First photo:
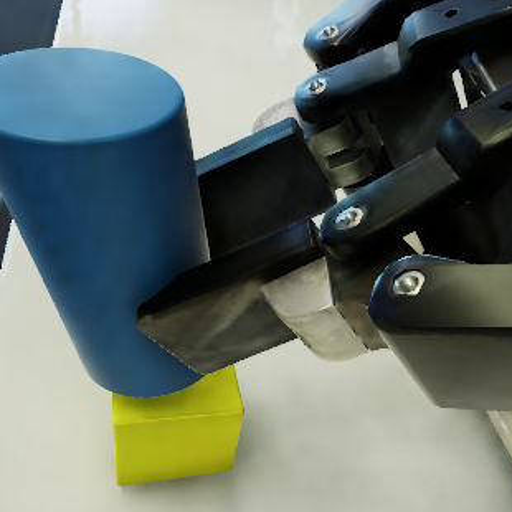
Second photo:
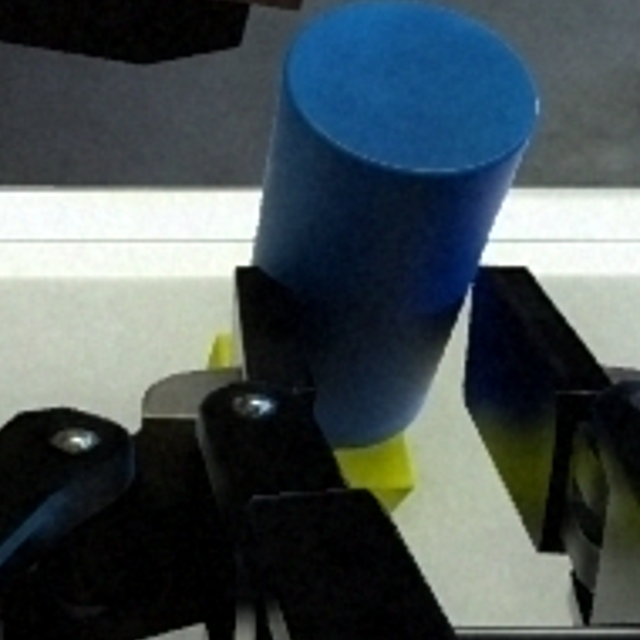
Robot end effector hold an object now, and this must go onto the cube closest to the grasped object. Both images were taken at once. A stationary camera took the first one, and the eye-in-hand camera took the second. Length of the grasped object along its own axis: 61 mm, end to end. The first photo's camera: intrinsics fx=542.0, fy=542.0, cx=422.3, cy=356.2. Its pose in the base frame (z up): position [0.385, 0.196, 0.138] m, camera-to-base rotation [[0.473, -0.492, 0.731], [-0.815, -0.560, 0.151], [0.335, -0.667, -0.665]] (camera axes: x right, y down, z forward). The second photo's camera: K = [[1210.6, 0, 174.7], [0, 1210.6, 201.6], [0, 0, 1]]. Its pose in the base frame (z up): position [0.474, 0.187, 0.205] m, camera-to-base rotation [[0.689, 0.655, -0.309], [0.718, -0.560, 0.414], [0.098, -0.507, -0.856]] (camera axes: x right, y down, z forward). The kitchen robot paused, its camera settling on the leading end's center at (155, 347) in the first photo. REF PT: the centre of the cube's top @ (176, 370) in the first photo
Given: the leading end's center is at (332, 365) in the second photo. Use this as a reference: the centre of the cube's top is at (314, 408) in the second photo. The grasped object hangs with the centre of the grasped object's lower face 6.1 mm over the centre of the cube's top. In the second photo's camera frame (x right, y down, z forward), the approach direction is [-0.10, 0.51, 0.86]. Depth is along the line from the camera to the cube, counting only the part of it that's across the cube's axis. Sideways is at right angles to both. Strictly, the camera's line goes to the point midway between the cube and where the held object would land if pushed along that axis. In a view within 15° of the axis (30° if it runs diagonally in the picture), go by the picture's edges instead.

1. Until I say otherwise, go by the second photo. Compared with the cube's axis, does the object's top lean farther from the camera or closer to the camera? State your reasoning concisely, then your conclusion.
If it were straight, the object would be seen about 26° from end-on
It's seen about 35° from end-on
Its top leans 35 - 26 = 9° farther from the camera, so its leading end points closer to the camera
Answer: Farther
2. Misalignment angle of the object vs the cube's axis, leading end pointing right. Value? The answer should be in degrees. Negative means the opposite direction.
6
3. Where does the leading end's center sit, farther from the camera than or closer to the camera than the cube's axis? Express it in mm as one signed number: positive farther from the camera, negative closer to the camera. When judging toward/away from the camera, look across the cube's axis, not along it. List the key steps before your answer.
The second photo: leading end at (332, 365), cube at (314, 408)
The first photo: leading end at (155, 347), cube at (176, 370)
Let g be the gap along the axis, d the offset away from the second photo's camera, and s the offset to the right in the second photo
s ≈ -0.7 mm
In the second photo it looks 7.1 mm out along the axis: 0.41 g + 0.91 d = 7.1
In the first photo it looks 5.3 mm out along the axis: 0.65 g + 0.36 d + 0.67 s = 5.3
Solving: g = 6.1 mm, d = 5.1 mm
Answer: 5.1
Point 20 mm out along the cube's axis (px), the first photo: (179, 311)
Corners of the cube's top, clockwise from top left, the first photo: (107, 330), (227, 327), (246, 410), (111, 424)
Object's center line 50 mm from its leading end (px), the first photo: (98, 151)
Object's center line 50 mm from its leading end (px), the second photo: (398, 144)
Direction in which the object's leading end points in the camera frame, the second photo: [-0.07, 0.65, 0.76]
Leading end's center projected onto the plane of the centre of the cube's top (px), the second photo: (324, 380)
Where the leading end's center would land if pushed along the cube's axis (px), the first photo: (154, 364)
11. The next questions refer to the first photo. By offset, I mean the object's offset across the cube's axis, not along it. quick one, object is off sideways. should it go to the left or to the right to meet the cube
to the right
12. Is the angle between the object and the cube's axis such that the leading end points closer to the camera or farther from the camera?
Farther
